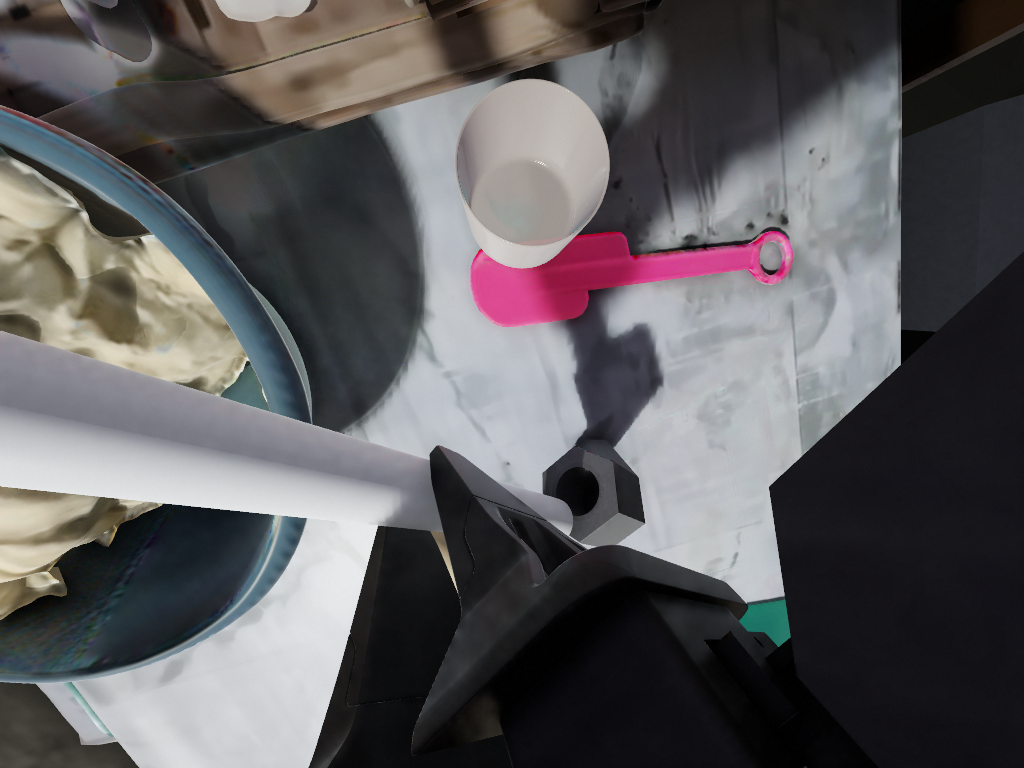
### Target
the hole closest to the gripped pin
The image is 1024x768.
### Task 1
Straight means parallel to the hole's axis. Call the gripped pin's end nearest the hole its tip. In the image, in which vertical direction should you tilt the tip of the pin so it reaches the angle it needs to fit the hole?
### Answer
Down

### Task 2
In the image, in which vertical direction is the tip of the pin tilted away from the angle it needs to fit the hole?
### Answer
Up

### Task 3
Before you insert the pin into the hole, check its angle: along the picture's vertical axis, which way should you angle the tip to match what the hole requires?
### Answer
Down

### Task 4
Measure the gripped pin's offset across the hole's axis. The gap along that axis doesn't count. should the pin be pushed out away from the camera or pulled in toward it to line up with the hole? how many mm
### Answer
pulled in toward the camera, 5.6 mm

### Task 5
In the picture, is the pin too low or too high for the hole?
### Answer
It's too low in the picture.

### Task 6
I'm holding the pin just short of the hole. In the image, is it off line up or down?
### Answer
down

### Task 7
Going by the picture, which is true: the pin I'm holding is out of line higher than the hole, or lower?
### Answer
lower

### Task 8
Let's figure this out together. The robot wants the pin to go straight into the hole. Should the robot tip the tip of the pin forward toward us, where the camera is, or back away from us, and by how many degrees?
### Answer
Forward toward us, 2 degrees.
